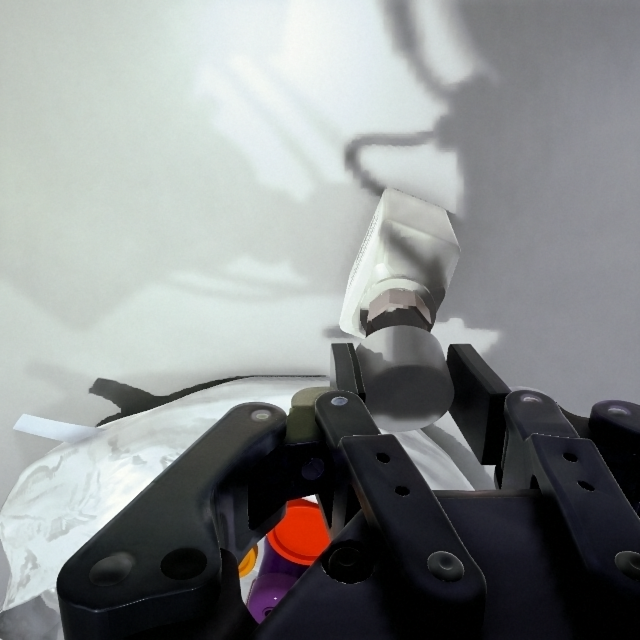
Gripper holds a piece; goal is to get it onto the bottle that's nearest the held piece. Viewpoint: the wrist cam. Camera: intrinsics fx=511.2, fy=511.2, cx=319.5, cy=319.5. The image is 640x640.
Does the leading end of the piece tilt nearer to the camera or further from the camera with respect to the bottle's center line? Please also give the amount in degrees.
13 degrees nearer
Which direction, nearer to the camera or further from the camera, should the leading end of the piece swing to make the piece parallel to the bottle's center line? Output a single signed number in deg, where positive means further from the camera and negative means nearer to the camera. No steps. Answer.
13
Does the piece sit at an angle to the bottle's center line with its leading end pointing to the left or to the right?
left
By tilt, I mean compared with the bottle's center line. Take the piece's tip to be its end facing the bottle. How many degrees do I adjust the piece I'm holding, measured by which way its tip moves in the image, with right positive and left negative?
8°
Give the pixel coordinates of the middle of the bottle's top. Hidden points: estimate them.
x=397, y=333
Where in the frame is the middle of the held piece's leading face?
x=397, y=361
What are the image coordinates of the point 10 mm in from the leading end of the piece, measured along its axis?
x=402, y=382
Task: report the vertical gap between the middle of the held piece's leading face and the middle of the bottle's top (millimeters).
20.6
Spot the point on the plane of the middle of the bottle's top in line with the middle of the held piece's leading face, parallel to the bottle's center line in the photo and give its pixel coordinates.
x=396, y=333
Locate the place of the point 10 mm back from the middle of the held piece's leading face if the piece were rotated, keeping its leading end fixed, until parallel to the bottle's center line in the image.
x=397, y=377
